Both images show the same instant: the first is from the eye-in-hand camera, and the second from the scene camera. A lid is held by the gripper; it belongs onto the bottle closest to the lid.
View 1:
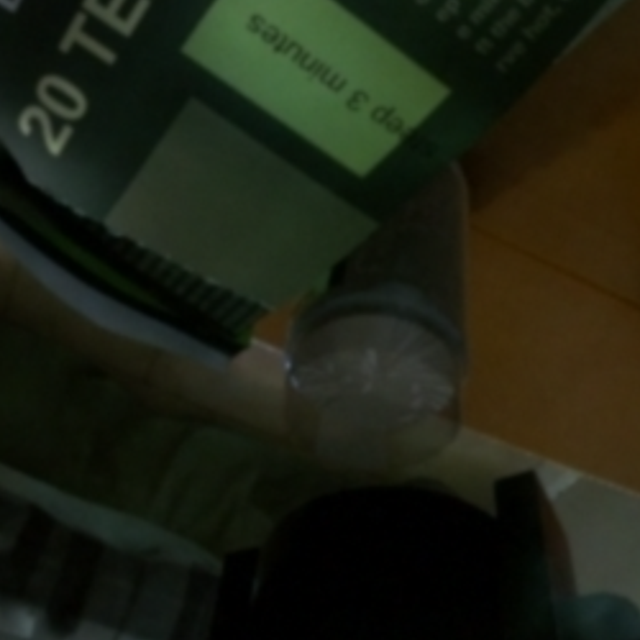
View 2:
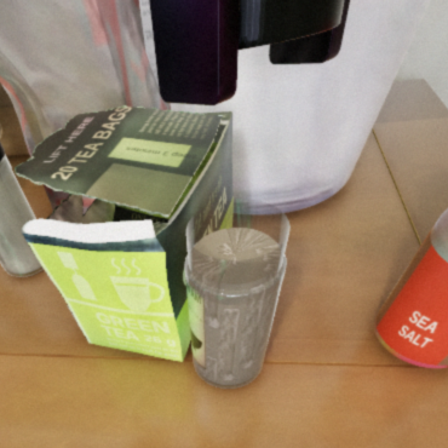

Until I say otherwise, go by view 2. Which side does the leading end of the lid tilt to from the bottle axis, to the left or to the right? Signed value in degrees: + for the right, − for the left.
2
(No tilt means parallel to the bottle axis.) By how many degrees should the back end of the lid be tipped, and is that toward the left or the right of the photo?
2°, toward the right.
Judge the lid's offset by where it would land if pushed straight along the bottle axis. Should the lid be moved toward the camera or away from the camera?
toward the camera
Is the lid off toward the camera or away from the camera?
away from the camera
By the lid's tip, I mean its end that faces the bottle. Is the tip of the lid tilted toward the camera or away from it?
toward
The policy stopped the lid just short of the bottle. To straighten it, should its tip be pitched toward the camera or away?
Its tip should be pitched away from the camera.
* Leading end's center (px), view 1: (391, 577)
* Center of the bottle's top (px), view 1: (375, 375)
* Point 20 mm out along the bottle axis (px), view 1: (368, 443)
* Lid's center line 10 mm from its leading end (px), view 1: (389, 623)
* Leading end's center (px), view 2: (251, 38)
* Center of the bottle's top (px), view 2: (234, 253)
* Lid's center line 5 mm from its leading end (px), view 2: (252, 11)
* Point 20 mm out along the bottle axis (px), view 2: (238, 206)
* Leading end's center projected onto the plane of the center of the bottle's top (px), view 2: (237, 234)
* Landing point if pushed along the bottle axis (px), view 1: (407, 340)
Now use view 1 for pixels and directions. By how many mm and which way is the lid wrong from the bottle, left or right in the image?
6.4 mm right
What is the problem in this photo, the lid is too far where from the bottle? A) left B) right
B
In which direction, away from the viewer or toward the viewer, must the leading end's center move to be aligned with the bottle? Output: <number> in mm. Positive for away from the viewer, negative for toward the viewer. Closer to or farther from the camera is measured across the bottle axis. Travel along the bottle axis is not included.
11.8
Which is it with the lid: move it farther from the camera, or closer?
Move it farther from the camera, 11.8 mm.
